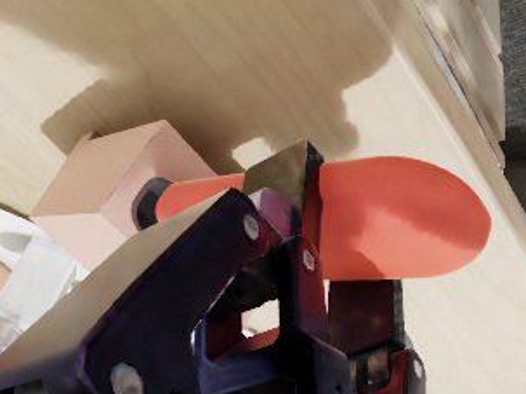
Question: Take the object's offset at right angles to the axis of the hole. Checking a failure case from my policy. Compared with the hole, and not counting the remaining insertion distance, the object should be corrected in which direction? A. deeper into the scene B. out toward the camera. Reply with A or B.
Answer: A
